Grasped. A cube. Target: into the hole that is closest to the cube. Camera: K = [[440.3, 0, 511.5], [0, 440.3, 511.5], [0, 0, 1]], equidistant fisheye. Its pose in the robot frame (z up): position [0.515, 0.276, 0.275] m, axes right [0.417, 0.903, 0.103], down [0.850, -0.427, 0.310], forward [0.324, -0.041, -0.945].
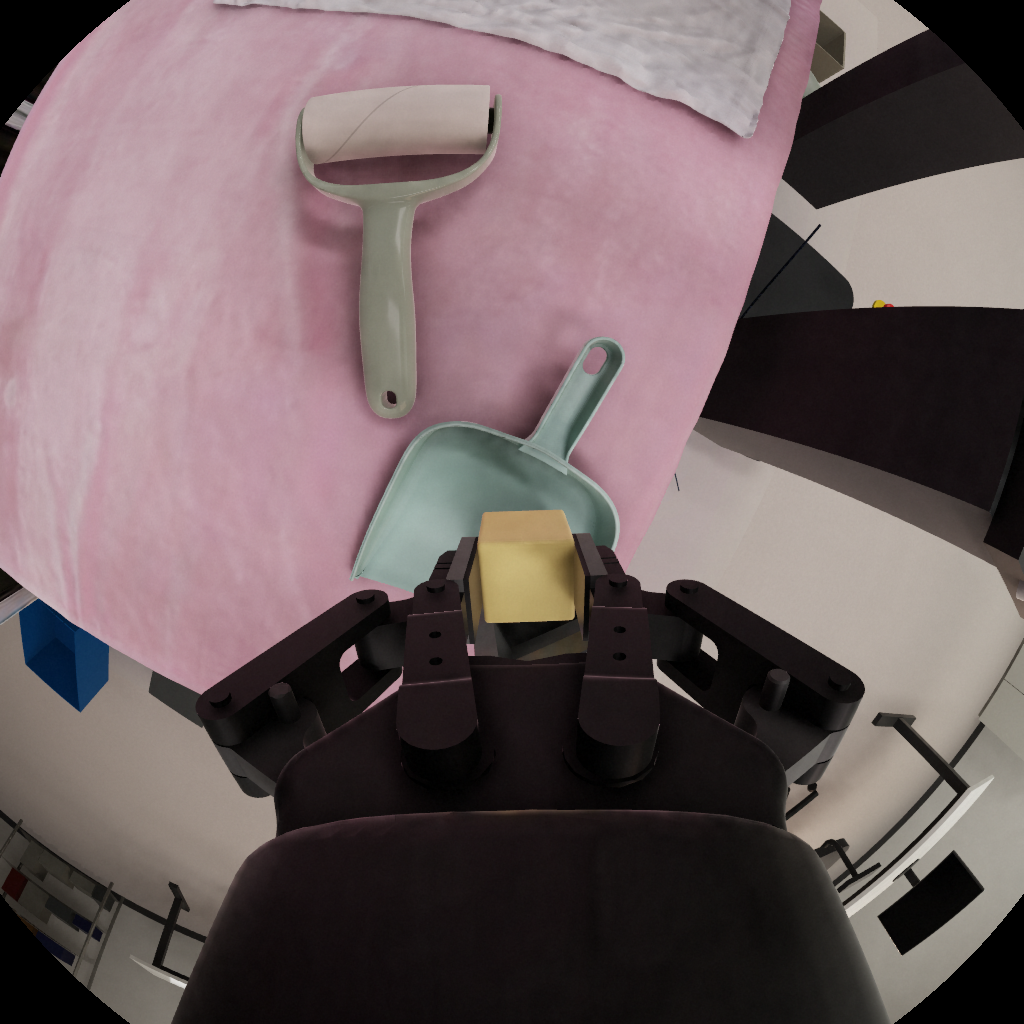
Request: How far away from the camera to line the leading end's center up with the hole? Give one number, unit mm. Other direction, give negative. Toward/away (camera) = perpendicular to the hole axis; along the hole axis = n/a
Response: 1.2
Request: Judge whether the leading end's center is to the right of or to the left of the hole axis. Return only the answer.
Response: Right
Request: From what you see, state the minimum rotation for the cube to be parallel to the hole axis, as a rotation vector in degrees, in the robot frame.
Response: [0, 0, 23]
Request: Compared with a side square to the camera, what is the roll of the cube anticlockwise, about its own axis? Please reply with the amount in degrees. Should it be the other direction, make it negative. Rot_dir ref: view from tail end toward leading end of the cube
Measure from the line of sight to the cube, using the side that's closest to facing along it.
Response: 0.8
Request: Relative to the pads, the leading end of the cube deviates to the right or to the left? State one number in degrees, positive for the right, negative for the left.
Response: 0.1
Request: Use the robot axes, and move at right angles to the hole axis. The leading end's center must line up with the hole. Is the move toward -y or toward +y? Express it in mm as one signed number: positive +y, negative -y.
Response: -2.2
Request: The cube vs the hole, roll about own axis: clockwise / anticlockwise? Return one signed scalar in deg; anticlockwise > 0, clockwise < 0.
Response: -6.6
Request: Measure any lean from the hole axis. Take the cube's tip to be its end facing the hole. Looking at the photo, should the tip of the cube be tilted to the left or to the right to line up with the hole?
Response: To the right.
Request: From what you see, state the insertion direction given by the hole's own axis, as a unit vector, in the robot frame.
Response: [1.00, 0.01, 0.00]
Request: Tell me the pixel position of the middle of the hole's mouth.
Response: (534,623)
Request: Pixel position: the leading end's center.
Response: (528,600)
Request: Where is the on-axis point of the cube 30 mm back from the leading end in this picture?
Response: (525,528)
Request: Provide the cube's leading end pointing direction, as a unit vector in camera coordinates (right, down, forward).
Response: [0.05, 0.95, 0.32]
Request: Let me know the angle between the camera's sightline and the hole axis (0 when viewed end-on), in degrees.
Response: 57.0°
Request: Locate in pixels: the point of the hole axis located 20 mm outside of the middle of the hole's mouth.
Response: (513,584)
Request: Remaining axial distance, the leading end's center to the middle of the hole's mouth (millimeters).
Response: 11.2 mm
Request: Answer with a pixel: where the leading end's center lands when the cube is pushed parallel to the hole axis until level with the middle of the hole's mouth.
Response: (539,621)
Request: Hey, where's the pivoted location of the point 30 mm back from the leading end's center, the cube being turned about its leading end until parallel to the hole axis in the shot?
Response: (494,536)
